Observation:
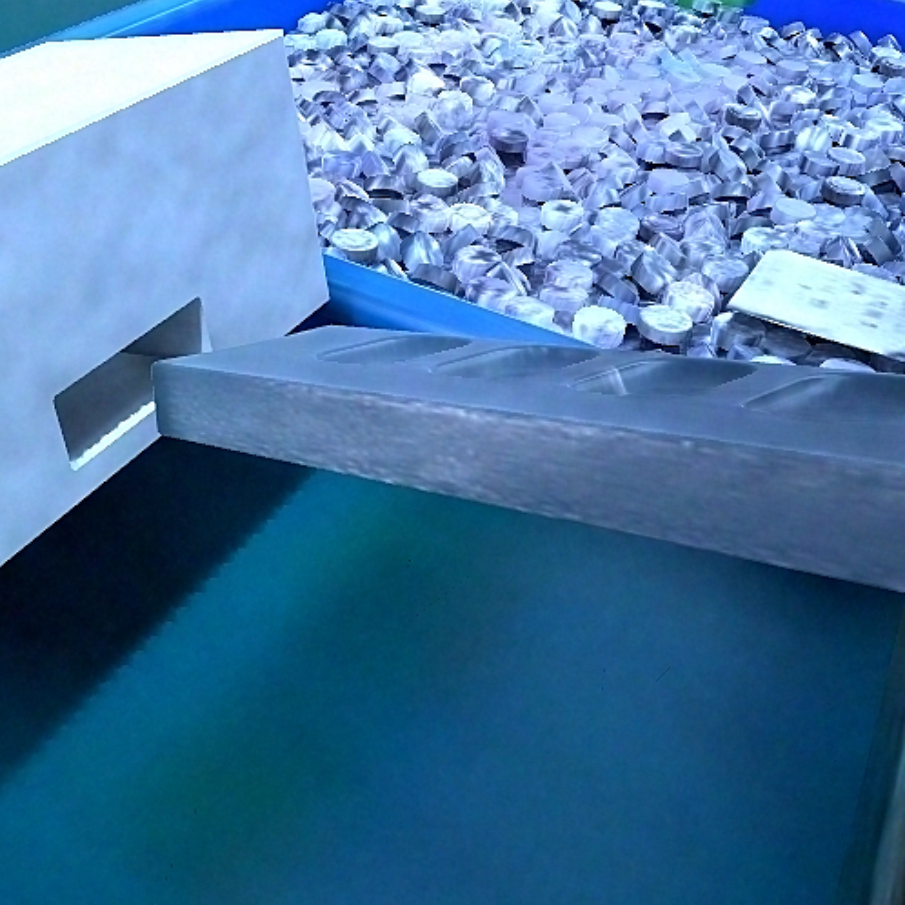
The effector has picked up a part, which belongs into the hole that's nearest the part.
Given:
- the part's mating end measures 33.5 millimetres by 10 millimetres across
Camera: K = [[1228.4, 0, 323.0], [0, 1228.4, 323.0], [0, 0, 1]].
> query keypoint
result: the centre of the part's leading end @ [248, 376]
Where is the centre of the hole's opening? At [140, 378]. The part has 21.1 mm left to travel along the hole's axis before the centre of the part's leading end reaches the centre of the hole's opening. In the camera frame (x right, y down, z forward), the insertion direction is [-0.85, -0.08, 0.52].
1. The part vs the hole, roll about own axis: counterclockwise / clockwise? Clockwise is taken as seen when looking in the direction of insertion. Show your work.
Across its leading end, its midline runs from [245, 342] to [251, 410]
Matched to the hole, that would run from [238, 344] to [258, 407]
So it's rolled about 15° clockwise
So: clockwise
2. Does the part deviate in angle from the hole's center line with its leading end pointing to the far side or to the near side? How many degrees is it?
15 degrees to the far side
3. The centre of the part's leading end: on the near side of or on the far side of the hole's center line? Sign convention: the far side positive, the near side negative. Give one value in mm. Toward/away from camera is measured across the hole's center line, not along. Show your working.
Leading end at [248, 376], hole at [140, 378]
Gap along the axis ≈ 21.1 mm
Pushed straight in, it lands at [135, 362]
Its miss has a component of 7.1 px to the near side
Scale that way ≈ 4.25 px/mm
Offset = 7.1 / 4.25 = 1.7 mm
So: -1.7
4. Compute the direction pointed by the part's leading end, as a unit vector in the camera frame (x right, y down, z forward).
[-0.68, -0.06, 0.73]
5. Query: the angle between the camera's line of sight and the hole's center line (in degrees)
50
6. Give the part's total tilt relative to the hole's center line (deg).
15
